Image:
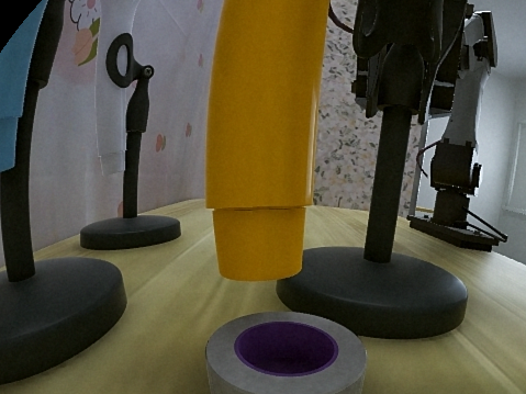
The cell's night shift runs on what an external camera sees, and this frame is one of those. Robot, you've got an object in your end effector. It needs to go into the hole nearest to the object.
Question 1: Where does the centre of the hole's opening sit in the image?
(286, 345)

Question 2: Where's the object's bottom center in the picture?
(260, 271)

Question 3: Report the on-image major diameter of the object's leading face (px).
83 px

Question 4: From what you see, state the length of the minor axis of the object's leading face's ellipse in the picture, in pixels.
20 px

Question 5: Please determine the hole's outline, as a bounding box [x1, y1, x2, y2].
[238, 323, 334, 373]

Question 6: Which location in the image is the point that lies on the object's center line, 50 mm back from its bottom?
(263, 99)

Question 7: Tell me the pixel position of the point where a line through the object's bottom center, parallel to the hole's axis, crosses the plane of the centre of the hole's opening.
(259, 322)

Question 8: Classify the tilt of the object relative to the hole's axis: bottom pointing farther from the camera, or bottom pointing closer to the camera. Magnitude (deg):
closer, 4 deg

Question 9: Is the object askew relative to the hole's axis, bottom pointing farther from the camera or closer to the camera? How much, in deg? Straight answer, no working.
closer, 4 deg

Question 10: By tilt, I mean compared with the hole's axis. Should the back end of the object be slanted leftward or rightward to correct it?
It should be slanted rightward.

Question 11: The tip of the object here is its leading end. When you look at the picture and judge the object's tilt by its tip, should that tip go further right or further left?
The tip should go further left.

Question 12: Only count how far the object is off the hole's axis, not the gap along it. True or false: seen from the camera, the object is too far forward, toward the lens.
False

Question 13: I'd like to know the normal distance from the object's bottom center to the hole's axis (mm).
15.5 mm
